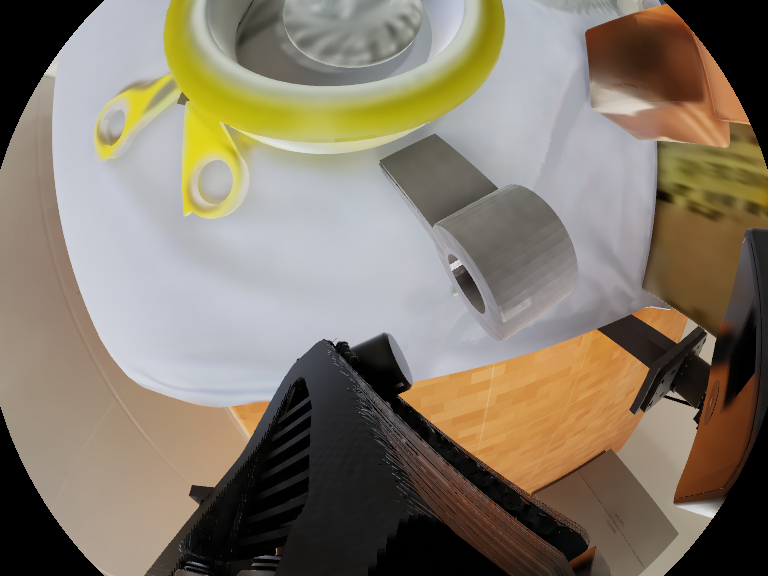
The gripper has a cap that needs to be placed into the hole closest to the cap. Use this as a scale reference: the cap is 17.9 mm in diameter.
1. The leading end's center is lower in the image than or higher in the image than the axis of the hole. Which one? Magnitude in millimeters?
Lower, 9.0 mm
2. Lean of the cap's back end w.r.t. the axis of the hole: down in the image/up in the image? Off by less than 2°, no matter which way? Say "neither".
Up
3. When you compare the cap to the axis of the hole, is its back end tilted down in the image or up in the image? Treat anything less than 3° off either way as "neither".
Up
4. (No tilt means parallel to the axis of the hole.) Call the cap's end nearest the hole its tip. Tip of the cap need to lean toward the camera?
No
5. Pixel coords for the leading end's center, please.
(400, 358)
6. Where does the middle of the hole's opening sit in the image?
(466, 284)
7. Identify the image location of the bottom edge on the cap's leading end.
(414, 387)
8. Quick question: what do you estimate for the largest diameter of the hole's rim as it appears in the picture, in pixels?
69 px
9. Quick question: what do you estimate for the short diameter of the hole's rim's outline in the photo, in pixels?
15 px
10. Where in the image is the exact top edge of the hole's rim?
(448, 255)
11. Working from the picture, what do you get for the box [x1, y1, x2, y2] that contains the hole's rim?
[448, 254, 485, 313]
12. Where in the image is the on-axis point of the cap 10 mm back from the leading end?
(369, 372)
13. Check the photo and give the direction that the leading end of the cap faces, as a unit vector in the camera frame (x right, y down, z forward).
[0.89, -0.44, -0.10]
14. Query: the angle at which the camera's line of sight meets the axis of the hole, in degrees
77°
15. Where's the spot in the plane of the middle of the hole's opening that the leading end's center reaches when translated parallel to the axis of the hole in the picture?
(482, 310)
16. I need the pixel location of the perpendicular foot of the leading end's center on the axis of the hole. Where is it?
(385, 331)
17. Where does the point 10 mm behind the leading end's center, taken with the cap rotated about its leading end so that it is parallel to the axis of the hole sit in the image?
(370, 375)
